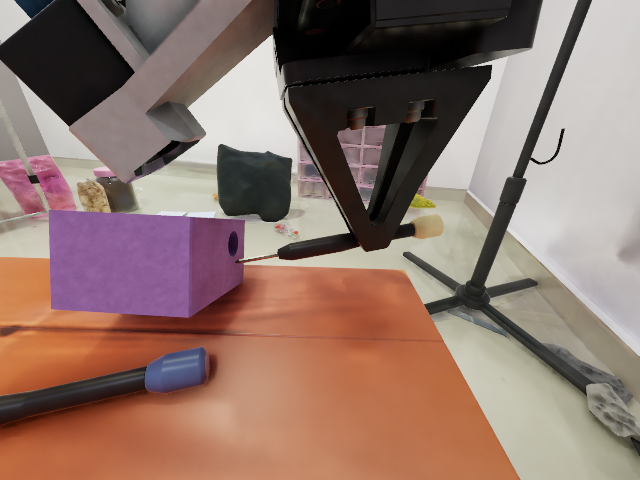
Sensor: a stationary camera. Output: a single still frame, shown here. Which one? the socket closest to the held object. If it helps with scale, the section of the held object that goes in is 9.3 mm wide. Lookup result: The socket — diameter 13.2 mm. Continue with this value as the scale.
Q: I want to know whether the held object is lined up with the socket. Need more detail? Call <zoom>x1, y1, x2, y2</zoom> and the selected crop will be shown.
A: <zoom>210, 210, 310, 310</zoom>
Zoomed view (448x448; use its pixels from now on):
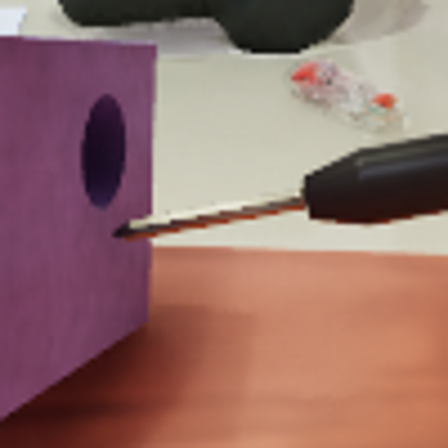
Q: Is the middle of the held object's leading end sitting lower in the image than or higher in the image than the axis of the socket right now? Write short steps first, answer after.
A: Leading end at (109,234), socket at (105,151)
Gap along the axis ≈ 1.4 mm
Pushed straight in, it lands at (97,234)
Its miss has a component of 82.8 px toward the bottom of the picture
Scale that way ≈ 8.81 px/mm
Offset = 82.8 / 8.81 = 9.4 mm
Answer: Lower
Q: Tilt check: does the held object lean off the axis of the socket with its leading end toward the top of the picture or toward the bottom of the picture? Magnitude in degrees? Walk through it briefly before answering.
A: Leading end at (109,234)
30 mm back along its center line: (371,186)
If it were straight, that would be at (372,248)
The difference has a component of 62.1 px toward the top of the picture
At about 8.78 px/mm, that's 62.1 / 8.78 = 7.1 mm
Its rear end leans asin(7.1 / 30) = 14° that way, so its leading end points toward the bottom of the picture
Answer: Down, 14°
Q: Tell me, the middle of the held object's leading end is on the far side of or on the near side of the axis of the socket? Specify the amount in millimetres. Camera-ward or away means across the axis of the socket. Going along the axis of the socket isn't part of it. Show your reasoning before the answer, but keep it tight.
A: Leading end at (109,234), socket at (105,151)
Gap along the axis ≈ 1.4 mm
Pushed straight in, it lands at (97,234)
Its miss has a component of 1.5 px to the near side
Scale that way ≈ 3.37 px/mm
Offset = 1.5 / 3.37 = 0.4 mm
Answer: Near side, 0.4 mm
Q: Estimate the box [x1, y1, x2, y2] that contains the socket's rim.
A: [81, 94, 126, 209]
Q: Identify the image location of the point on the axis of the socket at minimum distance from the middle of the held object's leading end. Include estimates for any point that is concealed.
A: (117,152)
